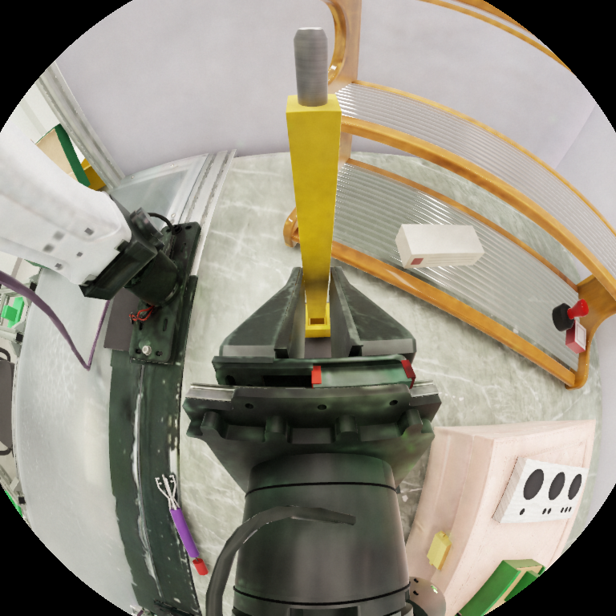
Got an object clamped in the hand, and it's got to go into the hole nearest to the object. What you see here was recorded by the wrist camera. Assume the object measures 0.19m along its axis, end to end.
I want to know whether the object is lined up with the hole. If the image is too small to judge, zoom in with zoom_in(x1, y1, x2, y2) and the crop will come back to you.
zoom_in(270, 260, 370, 360)
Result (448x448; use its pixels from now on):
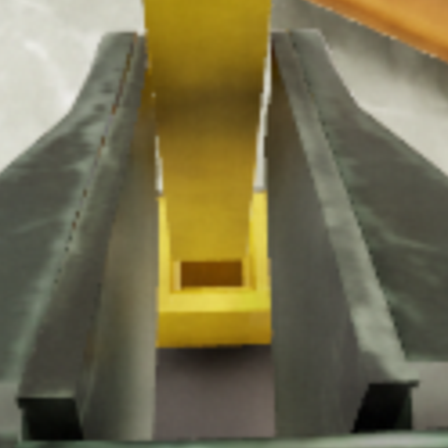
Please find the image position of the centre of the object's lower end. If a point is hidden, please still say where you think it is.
[207, 229]
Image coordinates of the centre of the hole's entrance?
[211, 251]
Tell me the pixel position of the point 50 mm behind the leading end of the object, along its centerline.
[206, 116]
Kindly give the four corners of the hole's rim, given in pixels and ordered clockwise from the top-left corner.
[170, 215], [250, 212], [254, 289], [171, 291]
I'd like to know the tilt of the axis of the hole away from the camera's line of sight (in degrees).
18 degrees
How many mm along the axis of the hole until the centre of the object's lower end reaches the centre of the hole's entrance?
22.1 mm
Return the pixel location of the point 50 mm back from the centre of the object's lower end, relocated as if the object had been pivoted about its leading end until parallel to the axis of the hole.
[204, 116]
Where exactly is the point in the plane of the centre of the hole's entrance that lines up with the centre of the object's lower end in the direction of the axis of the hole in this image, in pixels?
[208, 265]
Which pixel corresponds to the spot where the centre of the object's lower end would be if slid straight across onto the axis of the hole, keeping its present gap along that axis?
[210, 215]
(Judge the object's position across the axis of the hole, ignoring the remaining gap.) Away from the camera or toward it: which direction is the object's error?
Toward the camera.
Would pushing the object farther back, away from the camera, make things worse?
No
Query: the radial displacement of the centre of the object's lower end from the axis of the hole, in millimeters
3.0 mm
